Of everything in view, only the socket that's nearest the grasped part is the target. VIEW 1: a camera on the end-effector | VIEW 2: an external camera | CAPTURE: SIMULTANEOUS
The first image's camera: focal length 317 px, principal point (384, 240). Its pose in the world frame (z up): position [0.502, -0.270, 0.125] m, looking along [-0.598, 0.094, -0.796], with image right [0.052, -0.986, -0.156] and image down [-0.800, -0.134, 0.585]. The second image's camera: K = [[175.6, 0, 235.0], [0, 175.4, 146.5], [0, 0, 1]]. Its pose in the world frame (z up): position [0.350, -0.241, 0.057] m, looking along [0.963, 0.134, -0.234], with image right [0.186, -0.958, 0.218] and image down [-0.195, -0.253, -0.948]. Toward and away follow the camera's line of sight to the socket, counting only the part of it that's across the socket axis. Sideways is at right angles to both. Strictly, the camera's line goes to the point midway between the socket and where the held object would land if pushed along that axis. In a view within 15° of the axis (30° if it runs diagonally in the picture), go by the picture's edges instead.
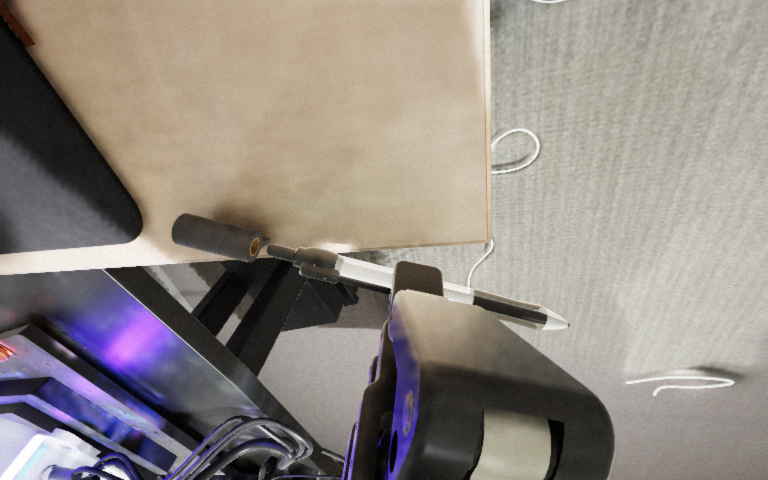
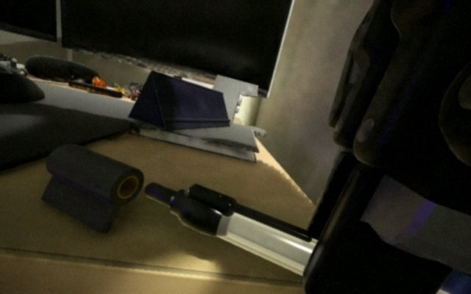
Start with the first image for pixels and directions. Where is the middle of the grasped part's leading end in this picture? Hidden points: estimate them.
(268, 249)

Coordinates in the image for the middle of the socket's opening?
(254, 246)

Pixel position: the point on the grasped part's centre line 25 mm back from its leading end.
(320, 262)

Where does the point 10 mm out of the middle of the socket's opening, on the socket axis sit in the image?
(275, 252)

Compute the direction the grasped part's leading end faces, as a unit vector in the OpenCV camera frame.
[-0.97, -0.24, 0.01]

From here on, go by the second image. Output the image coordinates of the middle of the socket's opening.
(128, 187)

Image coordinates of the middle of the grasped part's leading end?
(148, 188)

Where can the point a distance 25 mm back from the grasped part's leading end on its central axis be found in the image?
(203, 212)

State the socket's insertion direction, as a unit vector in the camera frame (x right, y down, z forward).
[-0.92, -0.28, 0.26]

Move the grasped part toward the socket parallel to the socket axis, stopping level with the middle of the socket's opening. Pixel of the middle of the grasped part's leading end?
(133, 181)

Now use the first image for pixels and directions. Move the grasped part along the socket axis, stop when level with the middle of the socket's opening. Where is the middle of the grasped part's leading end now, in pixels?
(252, 245)

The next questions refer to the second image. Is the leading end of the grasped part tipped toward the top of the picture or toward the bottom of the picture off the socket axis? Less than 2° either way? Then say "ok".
ok

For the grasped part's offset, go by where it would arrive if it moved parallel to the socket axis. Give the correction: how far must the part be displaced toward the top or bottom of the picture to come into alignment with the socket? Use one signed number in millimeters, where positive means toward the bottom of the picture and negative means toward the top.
+2.5 mm

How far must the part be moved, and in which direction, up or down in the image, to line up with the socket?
2.5 mm down

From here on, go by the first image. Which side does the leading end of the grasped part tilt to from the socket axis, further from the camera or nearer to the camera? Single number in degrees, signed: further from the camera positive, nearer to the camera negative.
0

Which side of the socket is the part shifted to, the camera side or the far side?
The camera side, 2.6 mm.

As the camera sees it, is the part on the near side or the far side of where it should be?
the near side
